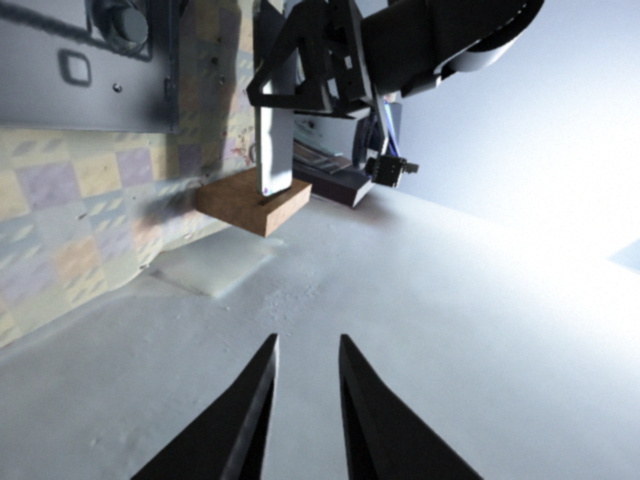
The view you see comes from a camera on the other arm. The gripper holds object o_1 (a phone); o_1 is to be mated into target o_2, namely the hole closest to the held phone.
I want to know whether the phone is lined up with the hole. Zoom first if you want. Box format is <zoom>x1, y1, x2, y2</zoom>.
<zoom>130, 0, 450, 320</zoom>
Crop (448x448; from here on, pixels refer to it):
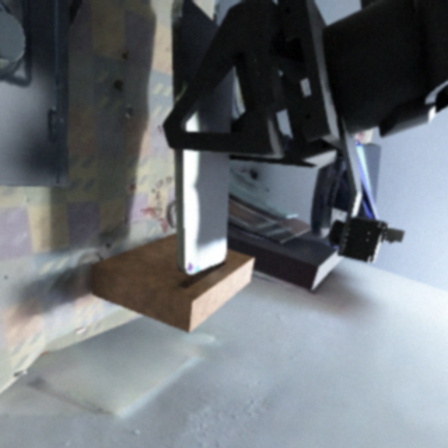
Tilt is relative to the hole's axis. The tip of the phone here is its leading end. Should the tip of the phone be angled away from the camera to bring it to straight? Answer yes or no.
yes
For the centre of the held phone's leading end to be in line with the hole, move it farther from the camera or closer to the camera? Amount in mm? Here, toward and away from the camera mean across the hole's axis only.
Can't tell exactly from this view: probably between 5.0 mm closer and 7.0 mm farther. A closer look or another angle would help.
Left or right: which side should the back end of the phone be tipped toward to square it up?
Right
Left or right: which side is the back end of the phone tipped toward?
Left
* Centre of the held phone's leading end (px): [203, 267]
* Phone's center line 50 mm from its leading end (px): [204, 201]
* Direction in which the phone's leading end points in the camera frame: [-0.08, 0.91, 0.41]
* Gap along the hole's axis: 6.0 mm
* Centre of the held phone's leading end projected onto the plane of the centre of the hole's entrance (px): [202, 274]
